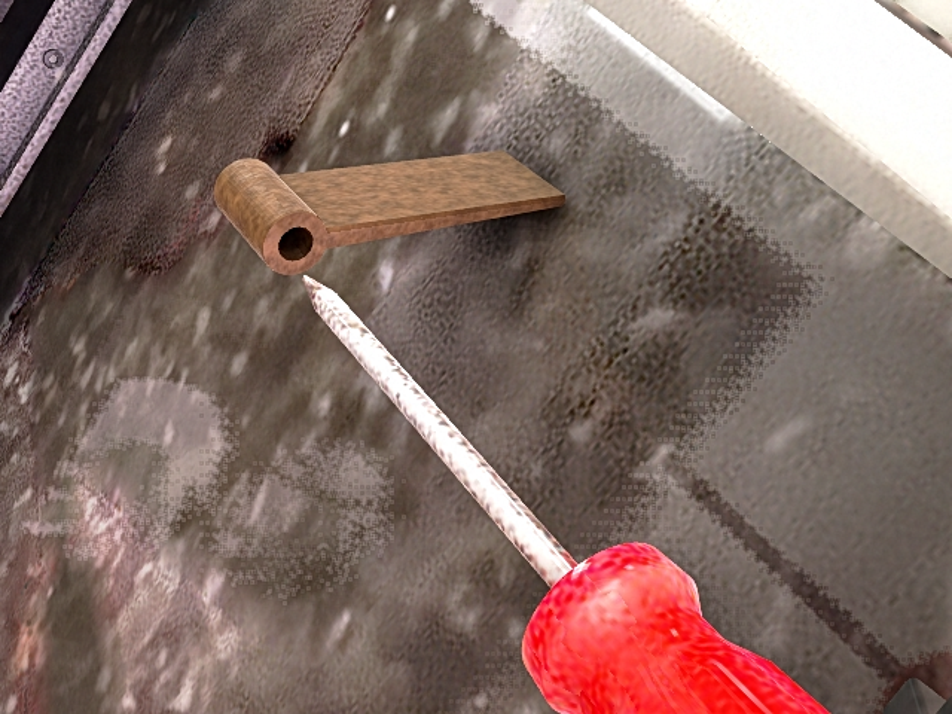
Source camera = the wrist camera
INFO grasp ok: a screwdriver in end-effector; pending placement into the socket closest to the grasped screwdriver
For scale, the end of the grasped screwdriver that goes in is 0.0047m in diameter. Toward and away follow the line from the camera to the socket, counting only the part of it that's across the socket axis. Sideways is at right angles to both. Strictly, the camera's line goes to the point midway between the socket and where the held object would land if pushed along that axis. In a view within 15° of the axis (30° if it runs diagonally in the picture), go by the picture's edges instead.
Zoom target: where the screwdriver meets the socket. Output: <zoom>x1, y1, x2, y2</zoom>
<zoom>210, 210, 400, 400</zoom>
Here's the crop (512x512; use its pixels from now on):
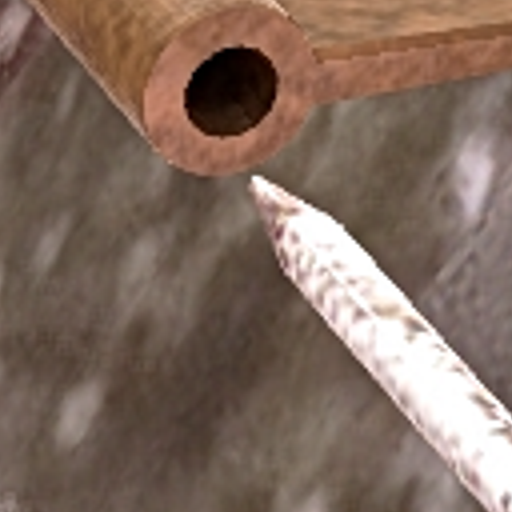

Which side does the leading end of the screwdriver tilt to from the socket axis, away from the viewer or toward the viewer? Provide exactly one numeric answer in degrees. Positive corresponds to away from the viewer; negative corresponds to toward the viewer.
-1

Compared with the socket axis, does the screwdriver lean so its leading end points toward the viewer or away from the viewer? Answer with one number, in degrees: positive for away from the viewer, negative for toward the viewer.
-1

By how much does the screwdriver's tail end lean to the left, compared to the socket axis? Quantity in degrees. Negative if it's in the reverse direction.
1

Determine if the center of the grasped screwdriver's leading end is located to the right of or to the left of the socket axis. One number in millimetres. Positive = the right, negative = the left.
-3

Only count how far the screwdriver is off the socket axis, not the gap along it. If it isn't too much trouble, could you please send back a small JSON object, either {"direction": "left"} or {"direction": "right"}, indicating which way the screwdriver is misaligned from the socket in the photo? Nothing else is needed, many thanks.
{"direction": "left"}

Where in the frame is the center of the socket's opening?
(231, 92)

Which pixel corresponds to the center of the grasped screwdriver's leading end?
(257, 184)

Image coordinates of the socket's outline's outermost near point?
(203, 60)

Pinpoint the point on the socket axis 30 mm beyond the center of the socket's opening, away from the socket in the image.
(415, 293)

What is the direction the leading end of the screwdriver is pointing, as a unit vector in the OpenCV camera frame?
[-0.51, -0.52, 0.69]

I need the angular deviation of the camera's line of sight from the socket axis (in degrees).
36

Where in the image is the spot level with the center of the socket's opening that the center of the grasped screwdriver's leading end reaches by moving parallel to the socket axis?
(187, 106)

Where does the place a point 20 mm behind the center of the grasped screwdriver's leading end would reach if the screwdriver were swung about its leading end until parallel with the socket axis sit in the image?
(383, 327)
